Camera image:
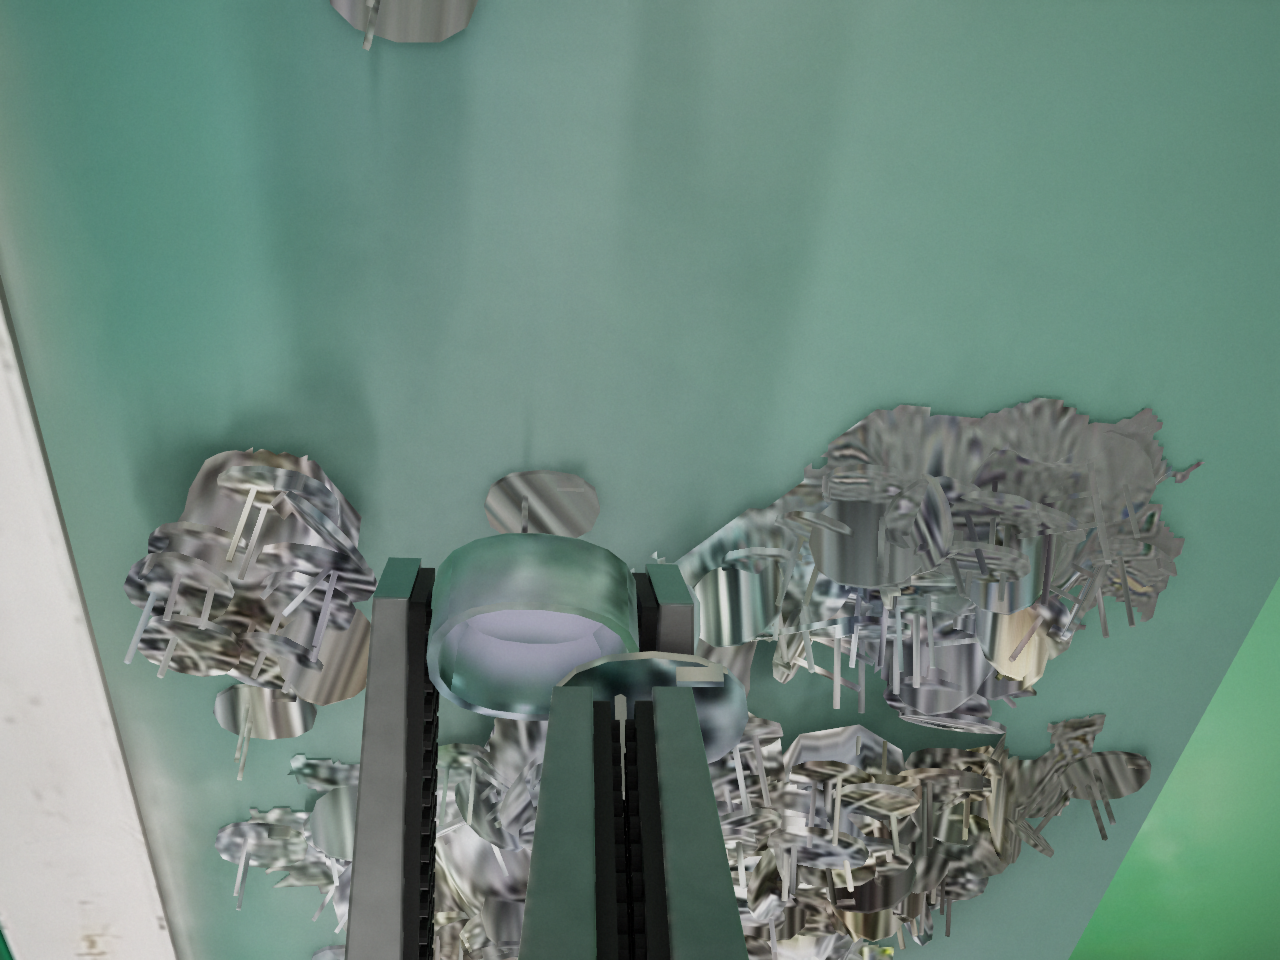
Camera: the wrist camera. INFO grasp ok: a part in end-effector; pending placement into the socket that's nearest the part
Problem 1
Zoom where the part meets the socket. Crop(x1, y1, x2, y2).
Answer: crop(230, 210, 980, 960)
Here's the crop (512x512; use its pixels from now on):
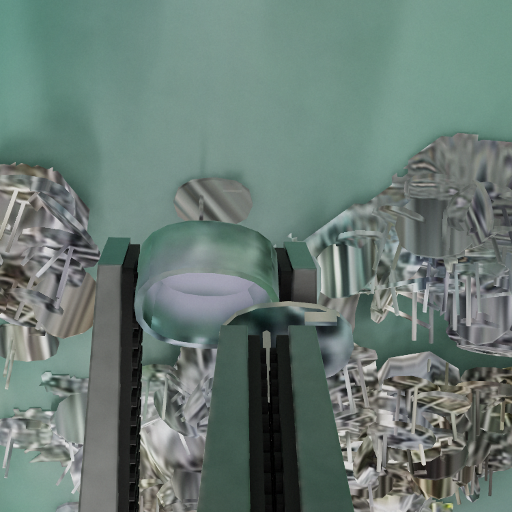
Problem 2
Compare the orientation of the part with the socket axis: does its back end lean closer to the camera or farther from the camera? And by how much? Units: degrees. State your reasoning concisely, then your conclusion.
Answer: Leading end at (286, 341)
10 mm back along its center line: (288, 385)
If it were straight, that would be at (288, 388)
The difference has a component of 3.2 px closer to the camera
At about 3.51 px/mm, that's 3.2 / 3.51 = 0.9 mm
Its back end leans asin(0.9 / 10) = 5° that way, so its leading end points farther from the camera
Answer: 5 degrees closer
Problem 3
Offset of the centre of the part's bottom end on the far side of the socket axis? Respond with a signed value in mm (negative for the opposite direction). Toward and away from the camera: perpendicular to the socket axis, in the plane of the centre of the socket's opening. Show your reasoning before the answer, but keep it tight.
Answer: Leading end at (286, 341), socket at (206, 309)
Gap along the axis ≈ 9.9 mm
Pushed straight in, it lands at (283, 299)
Its miss has a component of 8.7 px closer to the camera
Scale that way ≈ 3.52 px/mm
Offset = 8.7 / 3.52 = 2.5 mm
Answer: -2.5
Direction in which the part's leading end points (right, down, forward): [-0.03, -0.61, 0.79]
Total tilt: 5 degrees
